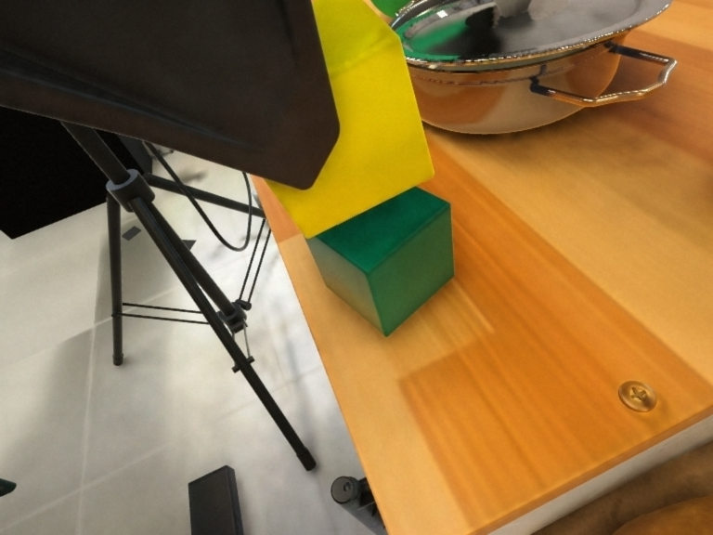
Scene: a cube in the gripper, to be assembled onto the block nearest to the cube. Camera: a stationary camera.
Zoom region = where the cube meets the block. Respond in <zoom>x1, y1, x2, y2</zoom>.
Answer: <zoom>180, 10, 500, 330</zoom>
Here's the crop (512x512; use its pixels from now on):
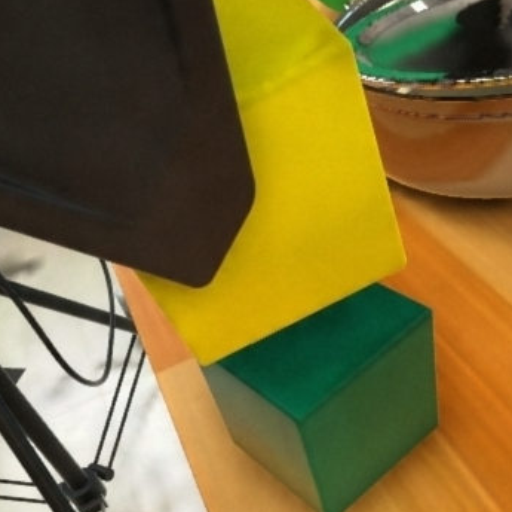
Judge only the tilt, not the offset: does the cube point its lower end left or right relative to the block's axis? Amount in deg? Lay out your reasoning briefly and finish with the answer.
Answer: Lower end at (273, 254)
10 mm back along its center line: (246, 198)
If it were straight, that would be at (255, 192)
The difference has a component of 10.6 px left
At about 7.62 px/mm, that's 10.6 / 7.62 = 1.4 mm
Its tail end leans asin(1.4 / 10) = 8° that way, so its lower end points right
=> 8° right
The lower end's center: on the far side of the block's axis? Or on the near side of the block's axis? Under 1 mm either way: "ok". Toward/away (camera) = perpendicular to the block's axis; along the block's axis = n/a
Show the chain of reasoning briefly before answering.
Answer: Lower end at (273, 254), block at (304, 322)
Gap along the axis ≈ 14.7 mm
Pushed straight on, it lands at (294, 331)
Its miss has a component of 5.4 px to the near side
Scale that way ≈ 4.06 px/mm
Offset = 5.4 / 4.06 = 1.3 mm
=> near side
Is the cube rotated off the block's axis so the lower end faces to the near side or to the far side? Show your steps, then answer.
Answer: Lower end at (273, 254)
10 mm back along its center line: (246, 198)
If it were straight, that would be at (255, 192)
The difference has a component of 3.1 px to the near side
At about 3.83 px/mm, that's 3.1 / 3.83 = 0.8 mm
Its tail end leans asin(0.8 / 10) = 5° that way, so its lower end points to the far side
=> far side
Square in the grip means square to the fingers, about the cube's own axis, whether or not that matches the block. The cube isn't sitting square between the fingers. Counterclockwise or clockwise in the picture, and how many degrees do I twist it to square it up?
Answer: Counterclockwise, 10°
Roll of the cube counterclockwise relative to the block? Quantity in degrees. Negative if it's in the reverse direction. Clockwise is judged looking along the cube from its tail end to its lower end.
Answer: -24
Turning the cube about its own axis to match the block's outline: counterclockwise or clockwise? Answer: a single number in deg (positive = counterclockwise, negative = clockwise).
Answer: 24
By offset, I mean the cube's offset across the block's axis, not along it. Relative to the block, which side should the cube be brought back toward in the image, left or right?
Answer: Right
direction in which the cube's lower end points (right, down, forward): [0.34, 0.54, 0.77]
